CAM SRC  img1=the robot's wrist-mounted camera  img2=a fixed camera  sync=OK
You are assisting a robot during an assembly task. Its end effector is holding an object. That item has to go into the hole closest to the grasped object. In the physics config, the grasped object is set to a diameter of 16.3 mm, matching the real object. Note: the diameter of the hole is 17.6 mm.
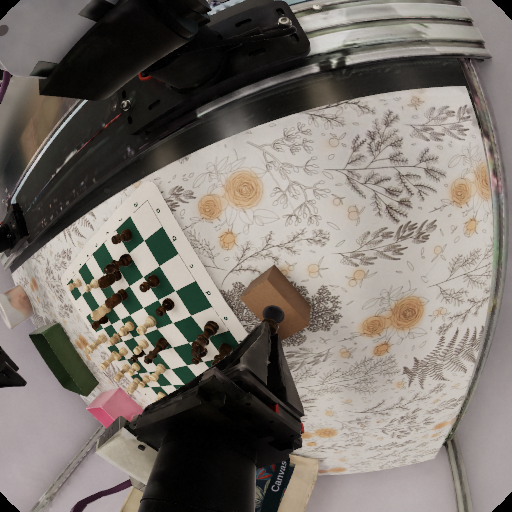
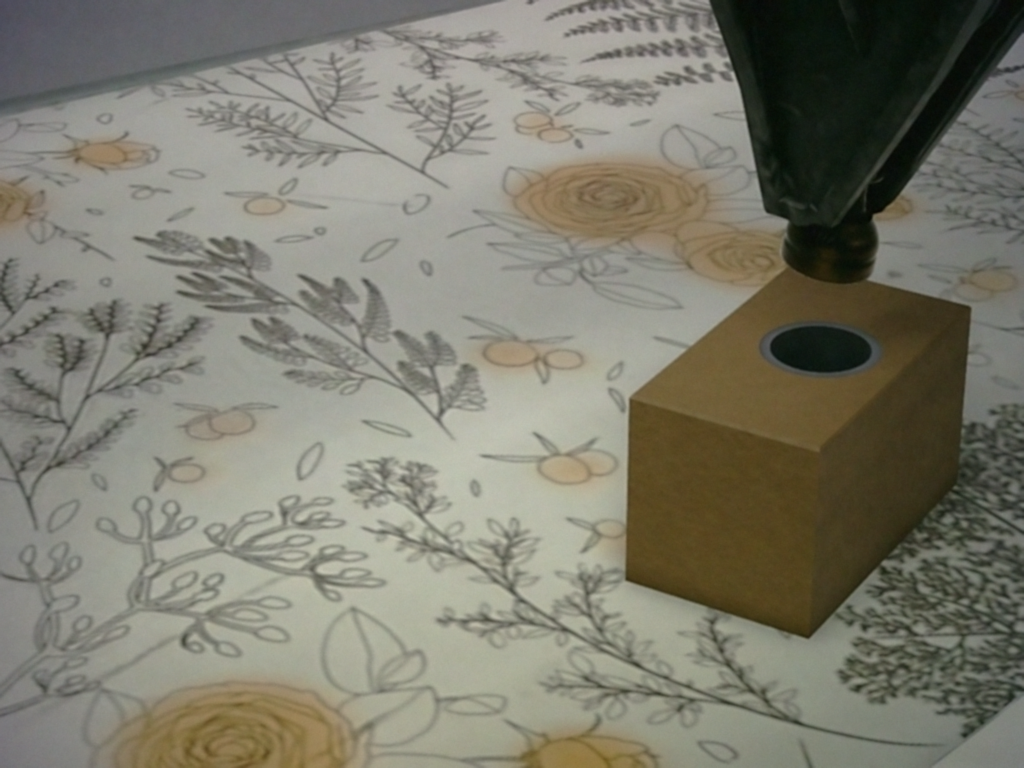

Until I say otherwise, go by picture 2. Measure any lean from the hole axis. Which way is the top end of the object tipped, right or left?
It's tipped right.

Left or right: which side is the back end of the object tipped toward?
Right

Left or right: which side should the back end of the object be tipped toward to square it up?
Left
